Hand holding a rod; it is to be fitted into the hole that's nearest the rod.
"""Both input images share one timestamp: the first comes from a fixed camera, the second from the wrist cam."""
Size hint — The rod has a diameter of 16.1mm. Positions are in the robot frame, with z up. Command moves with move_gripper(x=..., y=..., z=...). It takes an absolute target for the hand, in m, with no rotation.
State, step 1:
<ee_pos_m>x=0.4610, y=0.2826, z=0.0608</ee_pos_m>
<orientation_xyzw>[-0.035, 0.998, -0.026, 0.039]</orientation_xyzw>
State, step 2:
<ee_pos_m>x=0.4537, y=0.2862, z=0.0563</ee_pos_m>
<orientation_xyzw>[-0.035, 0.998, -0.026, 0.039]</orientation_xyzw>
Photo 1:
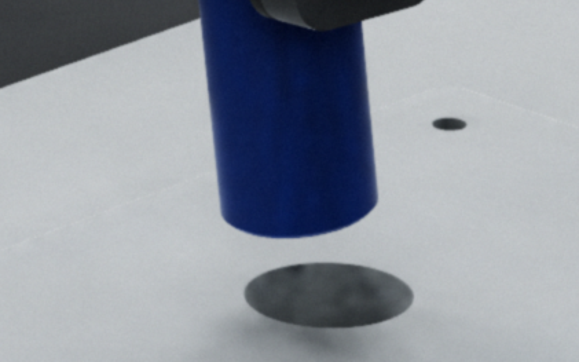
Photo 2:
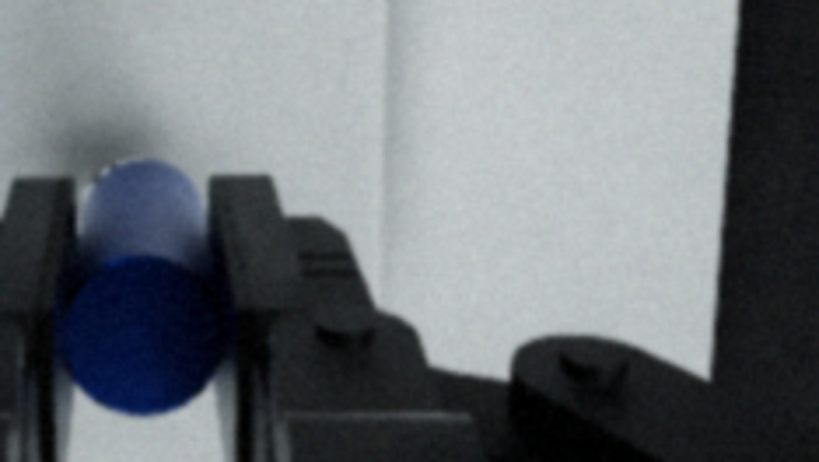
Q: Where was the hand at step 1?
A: x=0.4610, y=0.2826, z=0.0608
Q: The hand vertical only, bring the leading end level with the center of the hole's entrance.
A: move_gripper(x=0.4537, y=0.2862, z=0.0462)
